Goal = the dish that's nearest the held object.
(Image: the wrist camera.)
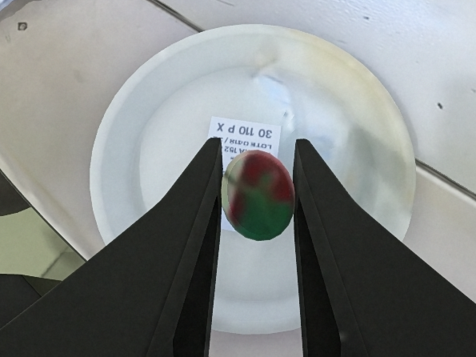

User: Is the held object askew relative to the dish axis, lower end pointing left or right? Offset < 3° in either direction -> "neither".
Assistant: neither
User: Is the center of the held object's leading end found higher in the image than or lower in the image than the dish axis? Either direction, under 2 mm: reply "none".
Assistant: Lower
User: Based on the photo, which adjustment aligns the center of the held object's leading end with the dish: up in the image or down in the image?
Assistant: Up
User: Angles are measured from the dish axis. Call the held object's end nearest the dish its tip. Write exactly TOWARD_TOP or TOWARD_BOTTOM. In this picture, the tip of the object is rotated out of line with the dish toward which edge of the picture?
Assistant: TOWARD_TOP
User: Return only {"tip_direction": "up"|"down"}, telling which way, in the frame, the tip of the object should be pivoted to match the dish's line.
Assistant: {"tip_direction": "down"}
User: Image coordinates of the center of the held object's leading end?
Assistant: [257, 197]
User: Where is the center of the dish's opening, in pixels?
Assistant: [253, 161]
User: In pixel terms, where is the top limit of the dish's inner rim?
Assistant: [253, 30]
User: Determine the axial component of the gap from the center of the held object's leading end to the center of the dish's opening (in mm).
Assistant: 19.9
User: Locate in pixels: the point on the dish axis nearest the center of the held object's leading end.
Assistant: [253, 140]
